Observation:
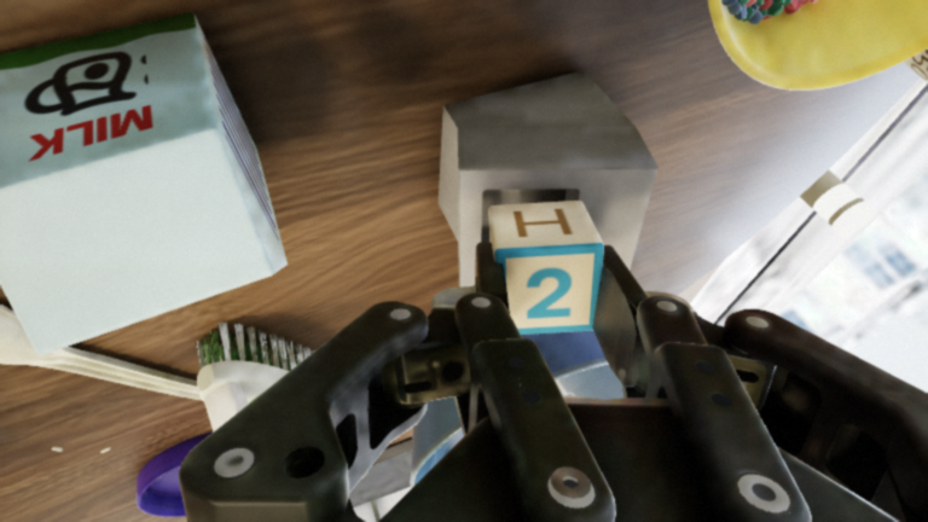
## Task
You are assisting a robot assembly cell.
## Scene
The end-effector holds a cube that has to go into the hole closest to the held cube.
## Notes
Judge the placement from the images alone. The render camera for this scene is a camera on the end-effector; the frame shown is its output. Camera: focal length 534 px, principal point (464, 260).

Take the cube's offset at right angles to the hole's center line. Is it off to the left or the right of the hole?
right
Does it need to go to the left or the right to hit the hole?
left
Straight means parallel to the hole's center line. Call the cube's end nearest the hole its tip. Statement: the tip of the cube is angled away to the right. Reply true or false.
false
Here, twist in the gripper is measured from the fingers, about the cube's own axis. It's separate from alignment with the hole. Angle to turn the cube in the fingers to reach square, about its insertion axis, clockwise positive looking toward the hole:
+5.7°
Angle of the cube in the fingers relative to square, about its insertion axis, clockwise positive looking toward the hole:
-5.7°
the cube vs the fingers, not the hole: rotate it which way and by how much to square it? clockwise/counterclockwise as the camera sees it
clockwise, 5.7°
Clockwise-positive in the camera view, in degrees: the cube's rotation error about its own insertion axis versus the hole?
-3.2°
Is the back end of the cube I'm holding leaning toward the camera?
Yes.
